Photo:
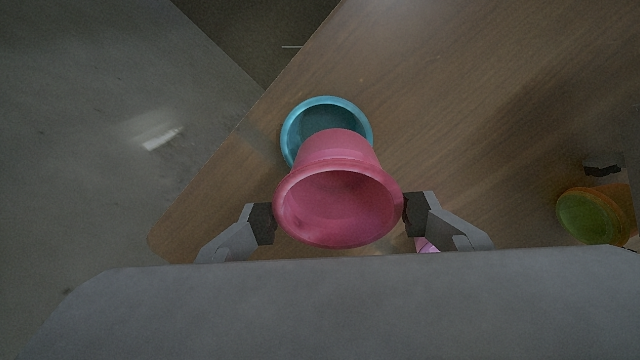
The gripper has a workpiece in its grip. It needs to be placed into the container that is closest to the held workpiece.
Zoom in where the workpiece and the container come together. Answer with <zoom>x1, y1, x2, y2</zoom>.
<zoom>260, 60, 440, 240</zoom>
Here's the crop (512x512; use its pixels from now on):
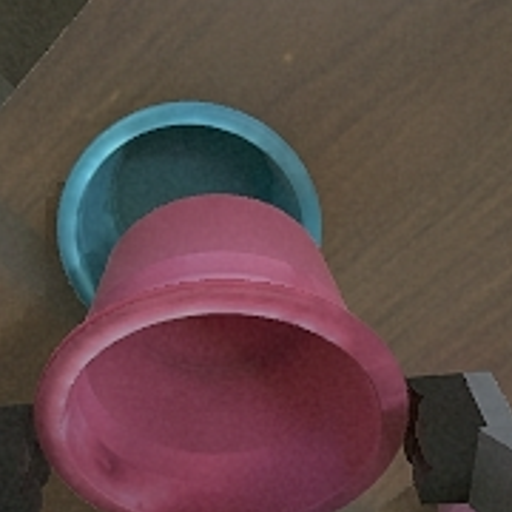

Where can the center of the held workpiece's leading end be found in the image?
[214, 289]

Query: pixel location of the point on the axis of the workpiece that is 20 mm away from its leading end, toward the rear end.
[216, 345]

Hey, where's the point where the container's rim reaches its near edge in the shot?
[192, 123]

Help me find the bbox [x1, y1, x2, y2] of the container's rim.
[75, 124, 301, 341]

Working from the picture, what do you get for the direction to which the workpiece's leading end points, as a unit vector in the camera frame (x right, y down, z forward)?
[0.03, -0.66, 0.75]

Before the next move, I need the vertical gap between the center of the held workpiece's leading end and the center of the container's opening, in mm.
37.1

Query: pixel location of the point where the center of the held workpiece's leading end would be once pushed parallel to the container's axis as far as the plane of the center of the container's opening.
[214, 237]

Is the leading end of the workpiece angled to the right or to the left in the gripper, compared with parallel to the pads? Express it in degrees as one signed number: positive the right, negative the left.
-0.3

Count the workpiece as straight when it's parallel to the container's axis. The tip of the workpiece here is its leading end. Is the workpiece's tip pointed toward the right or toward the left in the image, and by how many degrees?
Toward the left, 1.9°

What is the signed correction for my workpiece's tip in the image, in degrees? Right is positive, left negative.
1.9°

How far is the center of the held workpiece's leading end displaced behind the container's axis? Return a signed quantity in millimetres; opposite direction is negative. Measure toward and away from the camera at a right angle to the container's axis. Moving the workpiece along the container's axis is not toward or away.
-1.4

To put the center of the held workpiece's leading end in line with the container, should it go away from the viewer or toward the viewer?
away

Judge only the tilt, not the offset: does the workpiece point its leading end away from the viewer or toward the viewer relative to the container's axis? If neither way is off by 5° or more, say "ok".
toward

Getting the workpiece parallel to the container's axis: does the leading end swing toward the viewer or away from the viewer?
away
